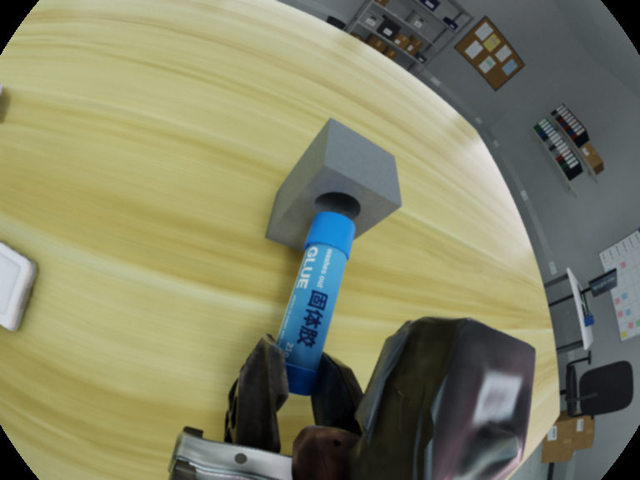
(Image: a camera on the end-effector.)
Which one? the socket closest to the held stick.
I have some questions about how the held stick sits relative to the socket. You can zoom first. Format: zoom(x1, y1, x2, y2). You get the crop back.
zoom(220, 160, 500, 440)
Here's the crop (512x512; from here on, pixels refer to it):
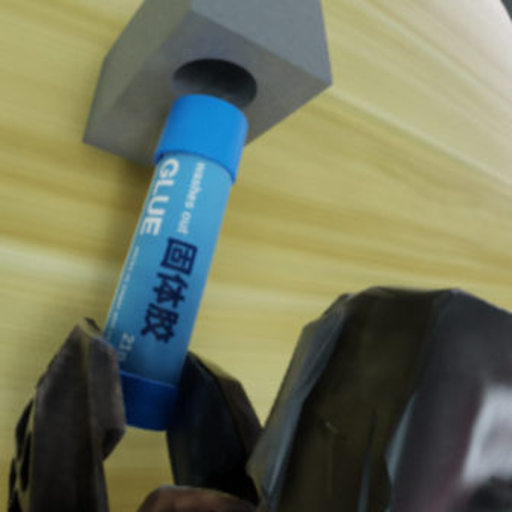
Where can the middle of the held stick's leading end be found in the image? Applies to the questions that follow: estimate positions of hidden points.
(209, 117)
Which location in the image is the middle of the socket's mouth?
(213, 88)
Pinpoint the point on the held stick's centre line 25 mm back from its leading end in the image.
(190, 183)
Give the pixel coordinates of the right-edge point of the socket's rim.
(257, 91)
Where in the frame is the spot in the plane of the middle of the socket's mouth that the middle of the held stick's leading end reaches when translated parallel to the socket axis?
(210, 103)
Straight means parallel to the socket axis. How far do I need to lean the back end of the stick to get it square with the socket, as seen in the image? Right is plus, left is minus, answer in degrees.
9.9°
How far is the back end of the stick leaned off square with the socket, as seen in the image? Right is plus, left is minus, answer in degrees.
-9.9°
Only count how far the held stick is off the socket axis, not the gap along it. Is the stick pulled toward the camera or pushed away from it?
pushed
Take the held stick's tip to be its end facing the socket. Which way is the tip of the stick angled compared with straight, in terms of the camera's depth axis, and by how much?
Toward the camera, 4.1°
